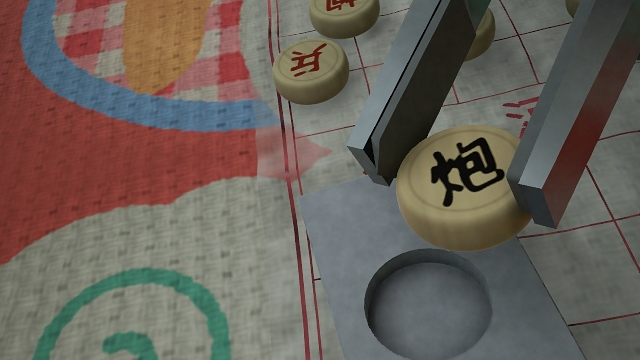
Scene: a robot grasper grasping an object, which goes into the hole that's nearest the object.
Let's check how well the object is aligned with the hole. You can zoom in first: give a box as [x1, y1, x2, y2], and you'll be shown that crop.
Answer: [310, 30, 640, 360]
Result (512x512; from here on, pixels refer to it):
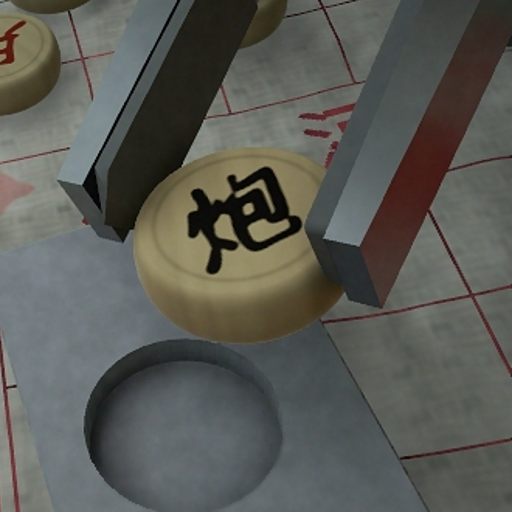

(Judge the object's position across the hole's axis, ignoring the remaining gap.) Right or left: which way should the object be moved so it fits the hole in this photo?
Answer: left

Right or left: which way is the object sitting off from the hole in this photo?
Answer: right

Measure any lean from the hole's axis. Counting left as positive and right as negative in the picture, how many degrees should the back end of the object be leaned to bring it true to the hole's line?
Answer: -7°

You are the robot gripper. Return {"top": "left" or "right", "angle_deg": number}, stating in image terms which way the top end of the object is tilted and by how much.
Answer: {"top": "left", "angle_deg": 7}

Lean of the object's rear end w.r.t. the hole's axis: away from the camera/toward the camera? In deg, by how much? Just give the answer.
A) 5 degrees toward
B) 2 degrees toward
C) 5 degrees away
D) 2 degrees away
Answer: C

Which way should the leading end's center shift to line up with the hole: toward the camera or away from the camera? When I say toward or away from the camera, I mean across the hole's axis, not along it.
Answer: toward

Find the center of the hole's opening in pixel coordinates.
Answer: (182, 421)

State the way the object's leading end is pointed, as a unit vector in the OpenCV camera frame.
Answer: [0.29, 0.68, 0.67]

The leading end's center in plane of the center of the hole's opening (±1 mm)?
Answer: no

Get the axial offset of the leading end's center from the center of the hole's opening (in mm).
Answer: 25.8 mm

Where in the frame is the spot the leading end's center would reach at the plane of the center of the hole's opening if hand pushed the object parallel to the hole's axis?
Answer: (251, 372)

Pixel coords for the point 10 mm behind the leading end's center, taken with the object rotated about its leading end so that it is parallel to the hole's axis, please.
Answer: (248, 223)

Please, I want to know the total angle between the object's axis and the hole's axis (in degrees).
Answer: 8 degrees
